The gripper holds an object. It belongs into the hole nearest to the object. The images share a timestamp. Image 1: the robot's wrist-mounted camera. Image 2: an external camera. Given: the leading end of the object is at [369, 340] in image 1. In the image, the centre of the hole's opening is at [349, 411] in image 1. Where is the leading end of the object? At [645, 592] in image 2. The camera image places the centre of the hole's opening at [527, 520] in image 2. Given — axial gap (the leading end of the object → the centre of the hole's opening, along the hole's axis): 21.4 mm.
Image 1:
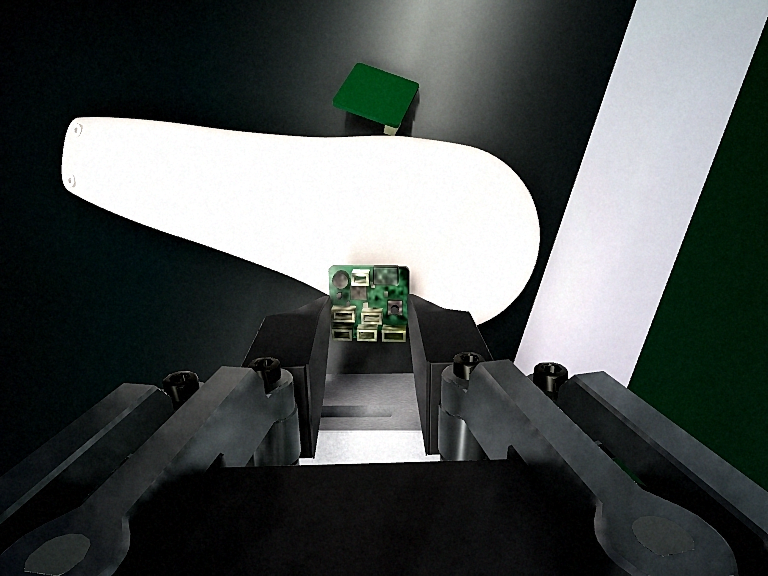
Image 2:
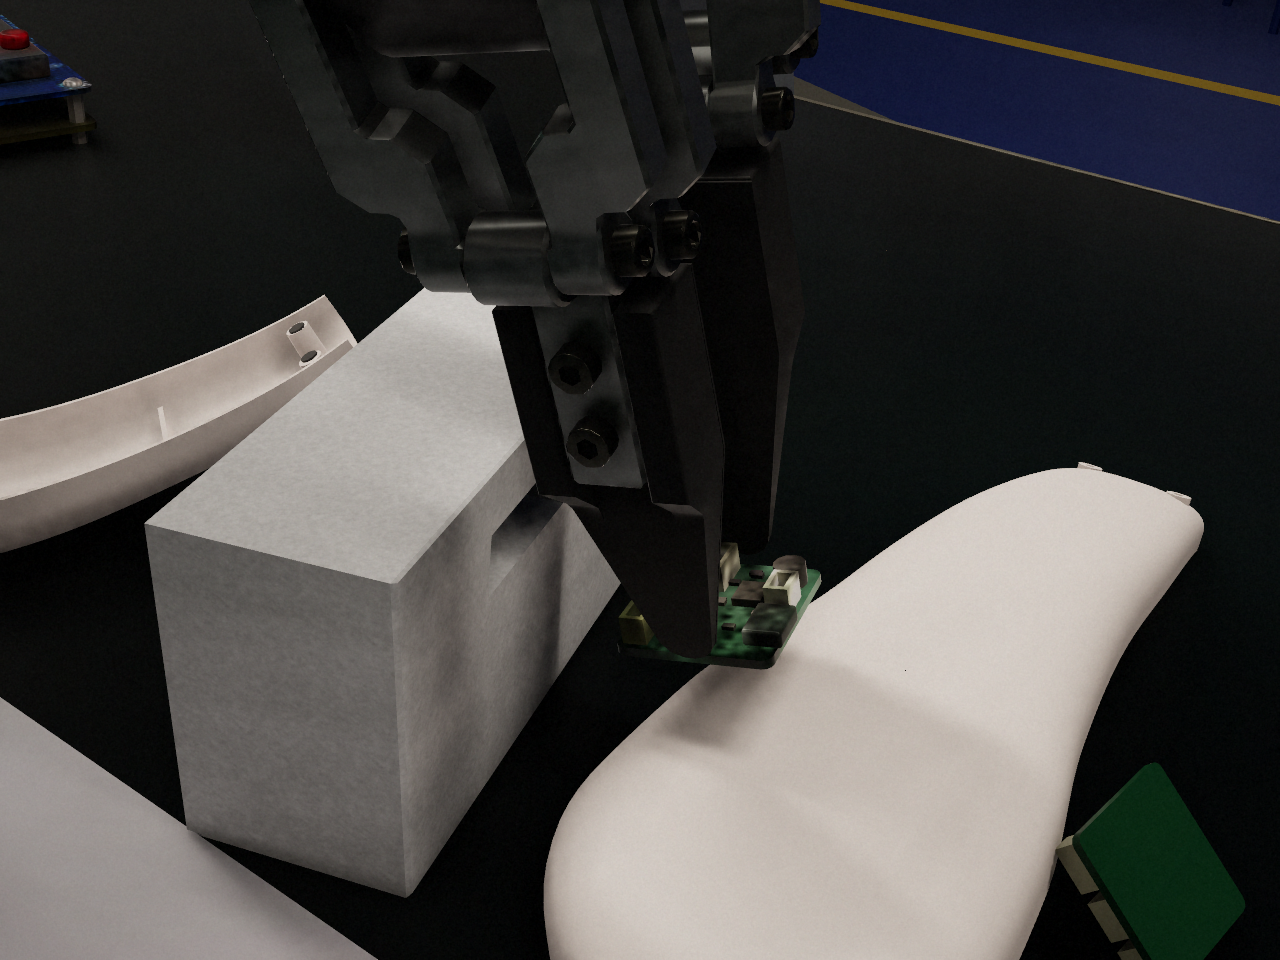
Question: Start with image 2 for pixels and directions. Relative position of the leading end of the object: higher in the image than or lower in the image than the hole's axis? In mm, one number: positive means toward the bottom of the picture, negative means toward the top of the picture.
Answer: +6.5

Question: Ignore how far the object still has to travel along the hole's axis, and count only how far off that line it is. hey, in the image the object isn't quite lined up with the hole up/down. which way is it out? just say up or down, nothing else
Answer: down

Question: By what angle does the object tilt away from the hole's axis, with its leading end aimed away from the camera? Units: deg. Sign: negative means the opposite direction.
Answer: +9

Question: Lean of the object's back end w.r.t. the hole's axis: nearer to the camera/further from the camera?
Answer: Nearer

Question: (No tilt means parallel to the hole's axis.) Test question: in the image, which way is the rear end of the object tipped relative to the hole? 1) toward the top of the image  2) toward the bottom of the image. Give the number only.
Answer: 1

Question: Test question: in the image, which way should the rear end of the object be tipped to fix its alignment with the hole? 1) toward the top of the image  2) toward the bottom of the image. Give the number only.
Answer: 2

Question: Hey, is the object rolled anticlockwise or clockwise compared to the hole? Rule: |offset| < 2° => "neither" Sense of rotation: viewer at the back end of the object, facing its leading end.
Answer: neither

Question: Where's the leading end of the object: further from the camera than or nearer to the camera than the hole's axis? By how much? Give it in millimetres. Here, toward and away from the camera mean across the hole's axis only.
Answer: Nearer, 3.8 mm

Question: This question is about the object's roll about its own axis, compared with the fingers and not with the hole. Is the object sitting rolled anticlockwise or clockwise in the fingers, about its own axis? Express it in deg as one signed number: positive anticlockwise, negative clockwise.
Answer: -7
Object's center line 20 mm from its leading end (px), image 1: [368, 277]
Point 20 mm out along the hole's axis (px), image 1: [346, 347]
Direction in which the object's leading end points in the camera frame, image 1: [0.01, 0.94, 0.33]
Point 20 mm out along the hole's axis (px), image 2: [653, 548]
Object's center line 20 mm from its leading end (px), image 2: [775, 603]
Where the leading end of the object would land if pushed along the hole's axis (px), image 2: [509, 560]
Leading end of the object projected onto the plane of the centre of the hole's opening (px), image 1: [372, 407]
